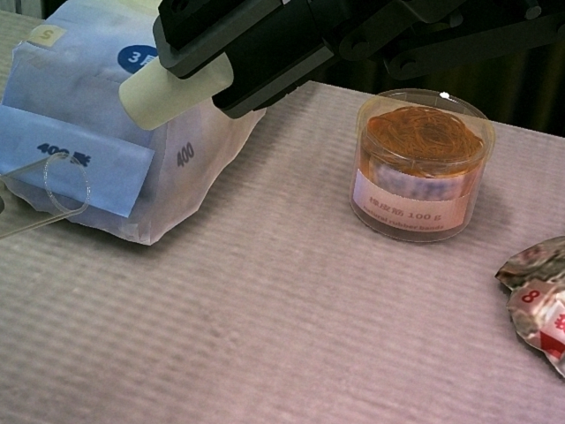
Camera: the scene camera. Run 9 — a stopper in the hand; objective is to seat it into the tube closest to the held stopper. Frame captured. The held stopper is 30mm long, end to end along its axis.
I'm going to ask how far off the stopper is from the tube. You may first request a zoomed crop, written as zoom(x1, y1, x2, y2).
zoom(0, 0, 280, 280)
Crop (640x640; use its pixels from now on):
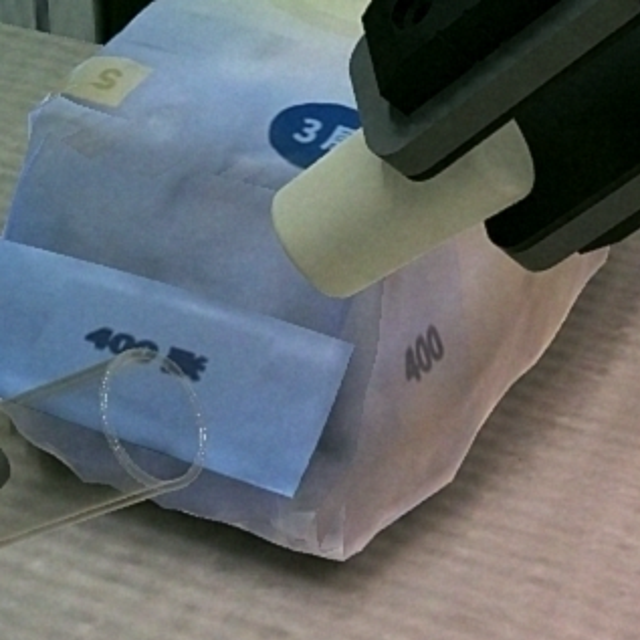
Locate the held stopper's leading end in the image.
(310, 246)
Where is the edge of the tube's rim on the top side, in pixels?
(133, 358)
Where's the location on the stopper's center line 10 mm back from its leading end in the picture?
(369, 207)
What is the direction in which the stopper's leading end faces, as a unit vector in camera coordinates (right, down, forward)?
[-0.81, 0.46, 0.37]
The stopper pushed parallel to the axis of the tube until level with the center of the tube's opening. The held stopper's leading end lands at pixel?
(119, 323)
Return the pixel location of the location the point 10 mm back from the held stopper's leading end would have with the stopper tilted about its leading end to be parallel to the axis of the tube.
(369, 222)
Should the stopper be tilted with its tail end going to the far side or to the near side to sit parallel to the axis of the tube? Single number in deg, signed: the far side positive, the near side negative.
-9
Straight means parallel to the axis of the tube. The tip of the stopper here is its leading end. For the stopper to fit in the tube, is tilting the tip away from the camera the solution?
Yes
